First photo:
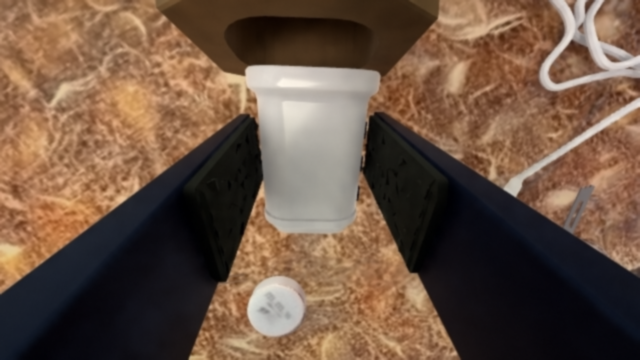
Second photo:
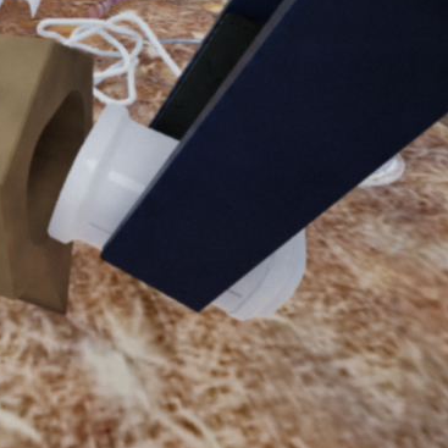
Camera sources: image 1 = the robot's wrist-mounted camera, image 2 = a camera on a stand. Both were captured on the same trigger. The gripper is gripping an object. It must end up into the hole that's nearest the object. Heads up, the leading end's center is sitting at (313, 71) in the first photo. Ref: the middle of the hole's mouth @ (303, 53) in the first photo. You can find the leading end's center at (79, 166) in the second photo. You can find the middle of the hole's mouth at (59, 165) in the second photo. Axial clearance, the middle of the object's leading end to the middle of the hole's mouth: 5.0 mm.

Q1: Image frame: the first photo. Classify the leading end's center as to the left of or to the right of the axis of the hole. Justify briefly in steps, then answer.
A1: Leading end at (313, 71), hole at (303, 53)
Gap along the axis ≈ 5.0 mm
Pushed straight in, it lands at (313, 55)
Its miss has a component of 10.4 px to the right
Scale that way ≈ 2.98 px/mm
Offset = 10.4 / 2.98 = 3.5 mm
=> right
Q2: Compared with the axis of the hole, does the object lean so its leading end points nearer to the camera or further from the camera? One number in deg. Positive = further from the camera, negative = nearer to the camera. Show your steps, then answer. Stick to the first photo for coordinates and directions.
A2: If it were straight, the object would be seen about 70° from end-on
It's seen about 87° from end-on
Its back end leans 87 - 70 = 17° further from the camera, so its leading end points nearer to the camera
=> -17
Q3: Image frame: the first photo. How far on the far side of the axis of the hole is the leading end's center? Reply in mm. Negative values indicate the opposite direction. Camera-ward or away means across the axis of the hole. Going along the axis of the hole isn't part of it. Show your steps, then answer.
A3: The first photo: leading end at (313, 71), hole at (303, 53)
The second photo: leading end at (79, 166), hole at (59, 165)
Let g be the gap along the axis, d the offset away from the first photo's camera, and s the offset to the right in the first photo
s ≈ 3.5 mm
In the first photo it looks 5.2 mm out along the axis: 0.92 g + 0.4 d - 0.01 s = 5.2
In the second photo it looks -1.0 mm across the axis (down is positive): 0.78 d - 0.63 s = -1.0
Solving: g = 5.0 mm, d = 1.5 mm
=> 1.5
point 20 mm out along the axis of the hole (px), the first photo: (303, 114)
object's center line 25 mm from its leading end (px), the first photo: (312, 142)
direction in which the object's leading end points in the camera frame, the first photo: [0.04, -0.92, -0.39]
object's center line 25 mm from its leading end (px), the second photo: (160, 202)
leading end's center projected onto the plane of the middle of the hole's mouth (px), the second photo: (63, 162)
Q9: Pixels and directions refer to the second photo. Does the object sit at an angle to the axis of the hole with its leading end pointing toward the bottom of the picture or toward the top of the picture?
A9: up
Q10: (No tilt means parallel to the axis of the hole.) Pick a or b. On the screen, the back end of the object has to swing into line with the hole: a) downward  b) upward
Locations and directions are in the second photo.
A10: b
